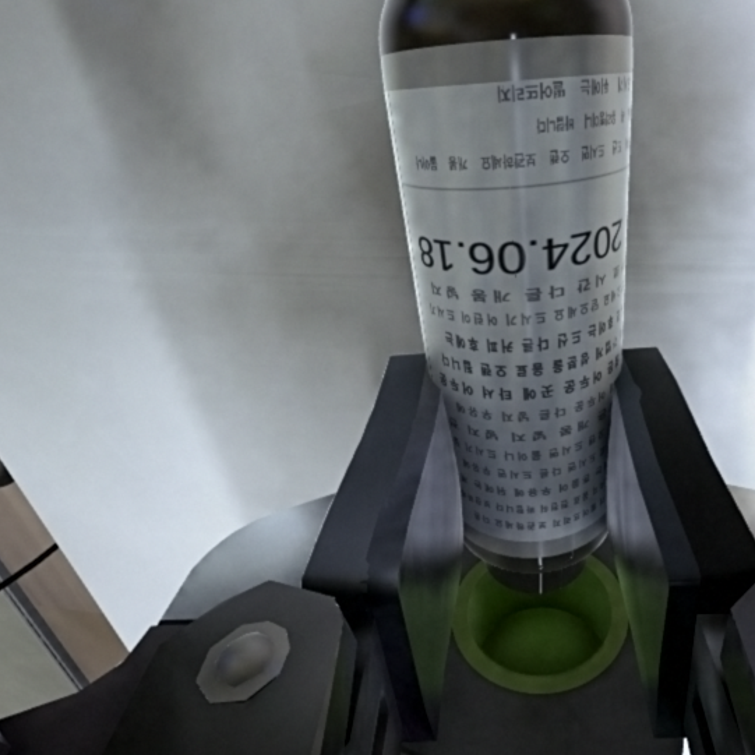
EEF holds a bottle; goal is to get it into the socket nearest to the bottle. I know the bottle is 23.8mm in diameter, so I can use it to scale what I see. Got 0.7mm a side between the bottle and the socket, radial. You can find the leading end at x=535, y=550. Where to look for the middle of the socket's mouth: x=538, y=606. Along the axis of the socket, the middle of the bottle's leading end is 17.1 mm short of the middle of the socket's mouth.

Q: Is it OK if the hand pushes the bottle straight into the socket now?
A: Not yet. Move the bottle 3 mm away from the camera. Then slide it straight in.
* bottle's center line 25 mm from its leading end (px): x=527, y=413
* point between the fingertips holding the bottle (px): x=527, y=413
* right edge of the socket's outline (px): x=611, y=603
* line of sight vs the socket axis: 38°
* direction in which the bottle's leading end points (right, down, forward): [0.07, 0.88, 0.48]
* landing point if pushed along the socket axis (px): x=539, y=623
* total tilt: 0°
